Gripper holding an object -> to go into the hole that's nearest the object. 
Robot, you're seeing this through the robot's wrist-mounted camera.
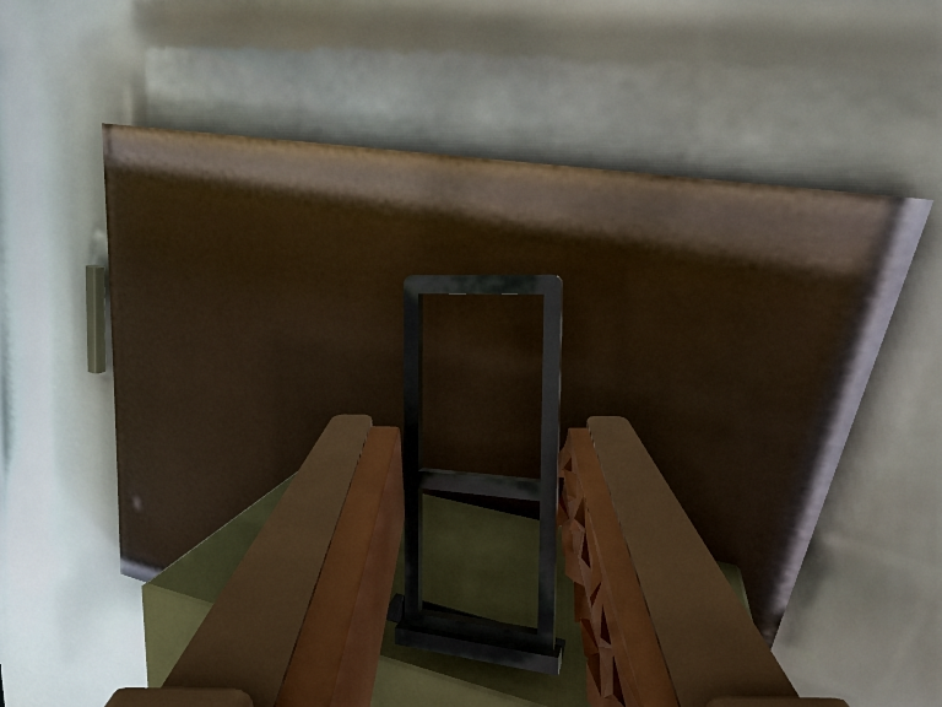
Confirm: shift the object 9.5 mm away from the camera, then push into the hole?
No. Tilt the object's rear end 5 degrees right and 9 degrees towards the camera, pivoting on its leading end. Then make that move, and slide it straight in.
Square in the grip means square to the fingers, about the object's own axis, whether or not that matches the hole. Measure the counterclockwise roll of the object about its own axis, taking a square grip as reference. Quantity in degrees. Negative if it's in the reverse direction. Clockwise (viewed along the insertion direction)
-16
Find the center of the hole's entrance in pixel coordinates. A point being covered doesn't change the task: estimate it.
[472, 629]
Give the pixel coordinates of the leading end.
[476, 653]
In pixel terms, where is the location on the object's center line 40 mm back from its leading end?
[479, 298]
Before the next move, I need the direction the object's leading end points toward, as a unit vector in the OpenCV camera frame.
[-0.01, 1.00, 0.09]
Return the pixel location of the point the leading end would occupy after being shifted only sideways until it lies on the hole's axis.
[475, 598]
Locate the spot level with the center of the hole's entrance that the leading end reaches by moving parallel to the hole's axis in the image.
[472, 687]
